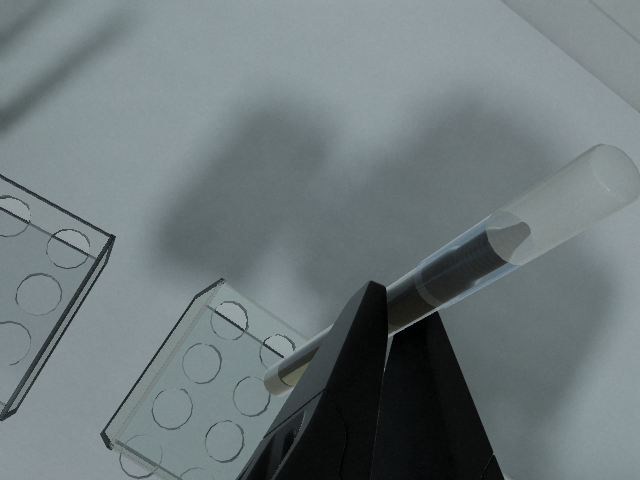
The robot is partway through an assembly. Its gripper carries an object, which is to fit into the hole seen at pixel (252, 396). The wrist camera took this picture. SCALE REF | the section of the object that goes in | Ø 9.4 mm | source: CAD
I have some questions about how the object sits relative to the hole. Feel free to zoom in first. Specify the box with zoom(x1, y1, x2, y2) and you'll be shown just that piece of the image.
zoom(220, 330, 360, 470)
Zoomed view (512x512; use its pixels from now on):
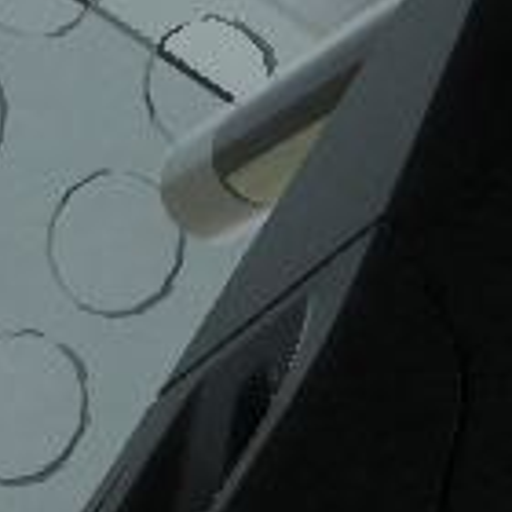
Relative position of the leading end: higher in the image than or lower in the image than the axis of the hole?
Higher
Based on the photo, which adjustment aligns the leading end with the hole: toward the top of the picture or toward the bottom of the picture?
Down
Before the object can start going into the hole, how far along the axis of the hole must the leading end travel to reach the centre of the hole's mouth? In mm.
Can't tell exactly from nearly end-on: about 0 to 9 mm. A side view would help.
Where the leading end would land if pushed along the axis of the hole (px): [188, 189]
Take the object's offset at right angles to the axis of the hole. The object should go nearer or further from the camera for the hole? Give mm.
Nearer, 5.9 mm.
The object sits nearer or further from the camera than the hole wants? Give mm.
Further, 5.9 mm.
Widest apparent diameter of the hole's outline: 142 px
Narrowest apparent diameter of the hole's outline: 132 px
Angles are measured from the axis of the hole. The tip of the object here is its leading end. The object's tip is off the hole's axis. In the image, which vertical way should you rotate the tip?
Up
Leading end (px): [206, 189]
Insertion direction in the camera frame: [-0.34, 0.21, 0.92]
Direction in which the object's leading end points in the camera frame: [-0.42, 0.41, 0.81]
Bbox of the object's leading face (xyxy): [153, 133, 258, 246]
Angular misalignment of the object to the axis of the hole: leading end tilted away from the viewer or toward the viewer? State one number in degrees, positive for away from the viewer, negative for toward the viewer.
-5
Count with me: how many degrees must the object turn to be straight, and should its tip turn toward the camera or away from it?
5 degrees, away from the camera.
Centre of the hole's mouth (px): [118, 242]
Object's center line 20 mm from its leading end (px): [301, 130]
